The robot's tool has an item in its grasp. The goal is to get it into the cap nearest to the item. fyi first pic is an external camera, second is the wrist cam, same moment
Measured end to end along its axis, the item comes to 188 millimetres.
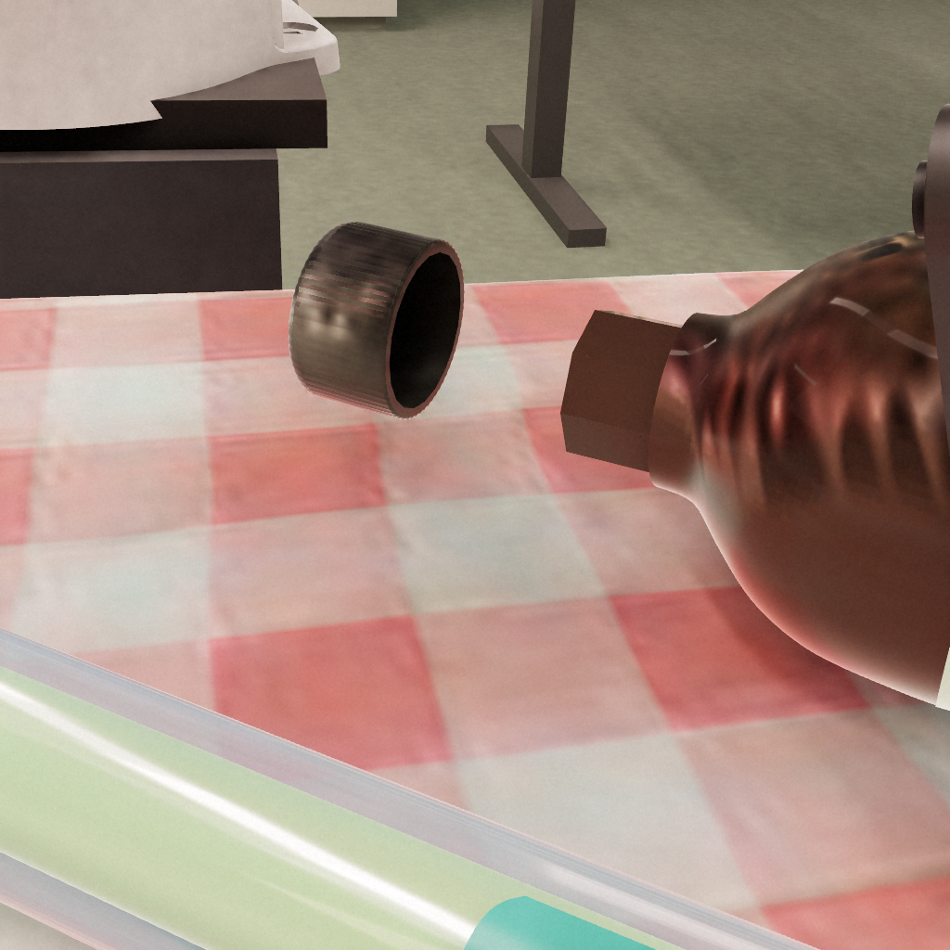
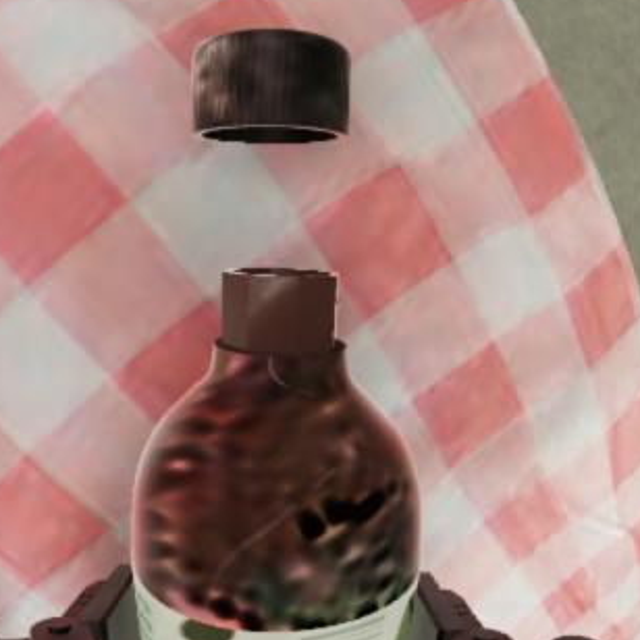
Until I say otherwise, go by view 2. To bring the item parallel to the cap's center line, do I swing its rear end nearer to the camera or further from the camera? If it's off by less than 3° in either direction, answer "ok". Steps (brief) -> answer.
If it were straight, the item would be seen about 96° from end-on
It's seen about 94° from end-on
Its rear end leans 96 - 94 = 2° nearer to the camera, so its leading end points further from the camera
=> ok

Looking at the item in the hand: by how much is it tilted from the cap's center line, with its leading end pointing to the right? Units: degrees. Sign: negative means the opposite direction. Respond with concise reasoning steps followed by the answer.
Leading end at [282, 271]
50 mm back along its center line: [276, 504]
If it were straight, that would be at [278, 500]
The difference has a component of 2.2 px to the left
At about 4.53 px/mm, that's 2.2 / 4.53 = 0.5 mm
Its rear end leans asin(0.5 / 50) = 1° that way, so its leading end points to the right
=> 1

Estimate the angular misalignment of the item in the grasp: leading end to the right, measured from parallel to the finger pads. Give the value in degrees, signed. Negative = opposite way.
0

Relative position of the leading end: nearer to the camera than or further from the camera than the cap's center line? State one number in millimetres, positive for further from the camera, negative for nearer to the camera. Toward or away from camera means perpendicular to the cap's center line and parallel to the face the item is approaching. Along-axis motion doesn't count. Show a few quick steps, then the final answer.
View 2: leading end at [282, 271], cap at [269, 135]
View 1: leading end at [589, 380], cap at [426, 331]
Let g be the gap along the axis, d the offset away from view 2's camera, and s the offset to the right in view 2
s ≈ 2.7 mm
In view 2 it looks 26.4 mm out along the axis: 0.99 g + 0.13 d = 26.4
In view 1 it looks 1.4 mm across the axis (down is positive): 0.74 d - 0.67 s = 1.4
Solving: g = 26.1 mm, d = 4.3 mm
=> 4.3

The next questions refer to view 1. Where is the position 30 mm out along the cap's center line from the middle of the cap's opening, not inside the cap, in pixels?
[607, 375]

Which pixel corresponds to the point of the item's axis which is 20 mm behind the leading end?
[716, 408]

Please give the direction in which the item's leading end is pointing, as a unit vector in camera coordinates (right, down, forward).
[-0.90, -0.23, 0.36]

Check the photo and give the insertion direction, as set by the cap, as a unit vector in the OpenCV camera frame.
[-0.91, -0.25, 0.33]

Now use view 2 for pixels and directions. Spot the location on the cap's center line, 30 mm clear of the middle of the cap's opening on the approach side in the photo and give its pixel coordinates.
[267, 294]

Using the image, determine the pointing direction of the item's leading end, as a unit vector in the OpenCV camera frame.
[0.03, -0.94, -0.34]

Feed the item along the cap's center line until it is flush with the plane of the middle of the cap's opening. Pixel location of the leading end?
[284, 138]

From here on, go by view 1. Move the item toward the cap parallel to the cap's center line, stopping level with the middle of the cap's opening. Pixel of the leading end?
[436, 343]

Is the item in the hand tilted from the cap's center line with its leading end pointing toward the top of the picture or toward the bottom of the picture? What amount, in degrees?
1° down

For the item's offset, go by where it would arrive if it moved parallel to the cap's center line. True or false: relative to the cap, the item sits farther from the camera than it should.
True

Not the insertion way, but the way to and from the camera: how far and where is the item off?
4.9 mm too far from the camera

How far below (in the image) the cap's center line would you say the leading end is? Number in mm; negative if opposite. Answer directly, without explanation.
1.4

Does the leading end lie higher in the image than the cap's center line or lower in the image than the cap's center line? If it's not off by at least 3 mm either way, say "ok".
ok
